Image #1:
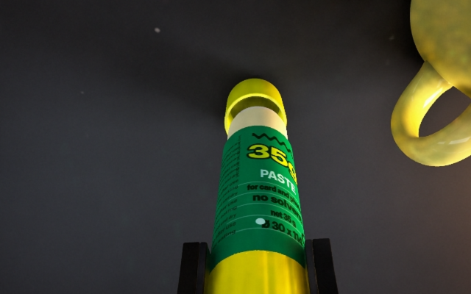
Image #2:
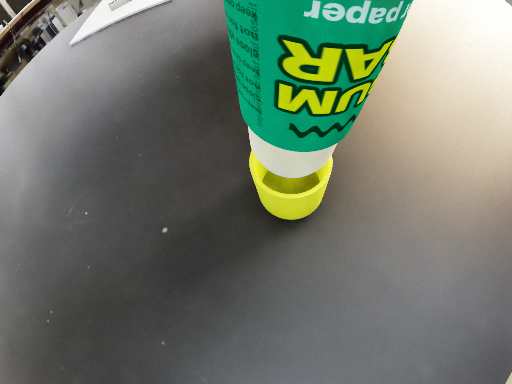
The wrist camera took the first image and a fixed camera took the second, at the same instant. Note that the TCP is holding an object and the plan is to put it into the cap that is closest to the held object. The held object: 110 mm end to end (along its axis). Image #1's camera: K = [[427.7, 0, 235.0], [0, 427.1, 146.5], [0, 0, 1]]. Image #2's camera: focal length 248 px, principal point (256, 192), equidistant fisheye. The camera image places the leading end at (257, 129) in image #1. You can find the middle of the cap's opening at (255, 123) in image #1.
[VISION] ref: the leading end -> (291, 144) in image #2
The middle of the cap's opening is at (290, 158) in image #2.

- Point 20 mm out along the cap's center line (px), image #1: (256, 139)
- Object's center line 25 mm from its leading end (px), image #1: (257, 157)
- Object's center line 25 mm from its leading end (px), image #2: (299, 96)
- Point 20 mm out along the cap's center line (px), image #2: (290, 125)
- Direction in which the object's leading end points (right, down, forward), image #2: [0.04, 0.30, 0.95]
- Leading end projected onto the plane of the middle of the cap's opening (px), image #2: (291, 157)
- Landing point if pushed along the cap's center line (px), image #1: (256, 122)

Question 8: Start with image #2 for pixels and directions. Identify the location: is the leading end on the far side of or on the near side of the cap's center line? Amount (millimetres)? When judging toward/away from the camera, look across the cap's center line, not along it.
0.7 mm to the far side

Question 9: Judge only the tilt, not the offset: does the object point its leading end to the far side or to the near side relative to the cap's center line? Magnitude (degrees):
5 degrees to the far side

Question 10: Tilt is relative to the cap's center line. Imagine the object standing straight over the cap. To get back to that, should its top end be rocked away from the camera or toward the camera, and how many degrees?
Away from the camera, 5 degrees.

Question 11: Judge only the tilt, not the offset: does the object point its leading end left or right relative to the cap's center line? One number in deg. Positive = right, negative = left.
-5

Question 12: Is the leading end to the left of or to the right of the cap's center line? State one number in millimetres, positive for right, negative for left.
0.1

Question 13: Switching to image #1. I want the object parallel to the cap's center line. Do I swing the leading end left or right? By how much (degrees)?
1 degree left
